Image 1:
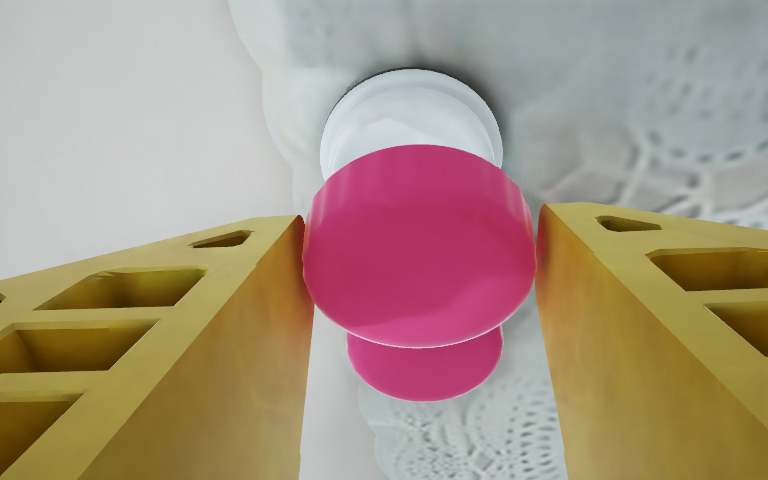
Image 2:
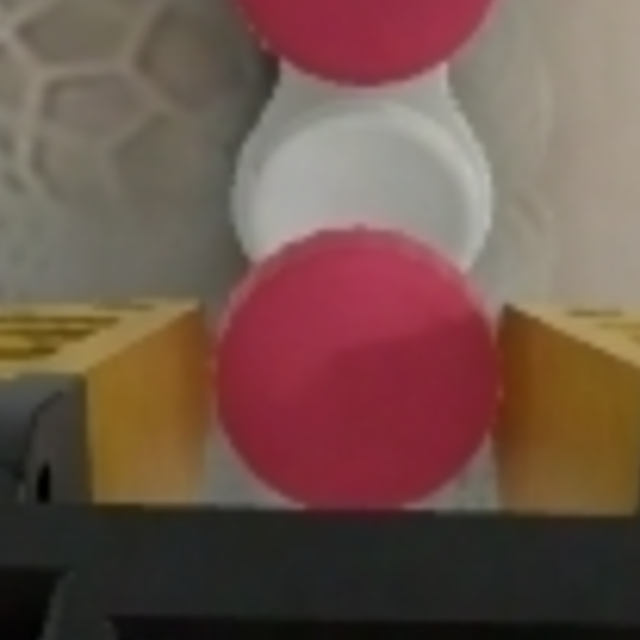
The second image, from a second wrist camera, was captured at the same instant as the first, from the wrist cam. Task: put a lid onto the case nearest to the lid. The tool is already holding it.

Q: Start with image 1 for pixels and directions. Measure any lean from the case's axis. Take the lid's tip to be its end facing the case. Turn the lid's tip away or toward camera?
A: away
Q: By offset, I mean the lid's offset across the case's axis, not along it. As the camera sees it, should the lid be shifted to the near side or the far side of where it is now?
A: the far side
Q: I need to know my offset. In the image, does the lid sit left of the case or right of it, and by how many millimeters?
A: Right of it, 1 mm
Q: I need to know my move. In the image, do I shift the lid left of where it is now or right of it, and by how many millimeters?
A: Left of it, 1 mm
